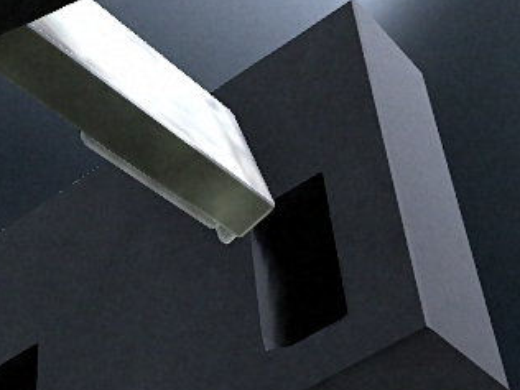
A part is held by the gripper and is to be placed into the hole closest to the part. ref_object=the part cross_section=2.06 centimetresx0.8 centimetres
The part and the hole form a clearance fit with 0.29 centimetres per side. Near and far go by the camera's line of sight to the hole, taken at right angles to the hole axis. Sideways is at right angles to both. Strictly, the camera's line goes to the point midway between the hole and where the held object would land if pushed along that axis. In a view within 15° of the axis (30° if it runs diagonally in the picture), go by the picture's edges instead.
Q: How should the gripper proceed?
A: Roll the part 13° clockwise, as seen from its back end. Move the part 3.6 mm down in the image and 5.4 mm farther from the camera. Then slide it straight in.
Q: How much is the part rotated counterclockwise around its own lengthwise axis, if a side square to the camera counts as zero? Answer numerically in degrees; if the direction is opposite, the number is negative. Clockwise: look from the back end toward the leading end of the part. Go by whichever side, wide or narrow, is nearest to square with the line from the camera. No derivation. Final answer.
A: -19
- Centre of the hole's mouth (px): [294, 261]
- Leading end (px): [230, 178]
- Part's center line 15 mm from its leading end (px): [139, 111]
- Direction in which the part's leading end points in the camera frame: [0.53, 0.41, 0.74]
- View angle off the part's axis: 55°
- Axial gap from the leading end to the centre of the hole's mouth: 20.7 mm
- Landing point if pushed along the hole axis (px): [331, 256]
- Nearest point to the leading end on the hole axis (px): [192, 186]
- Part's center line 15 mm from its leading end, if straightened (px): [141, 108]
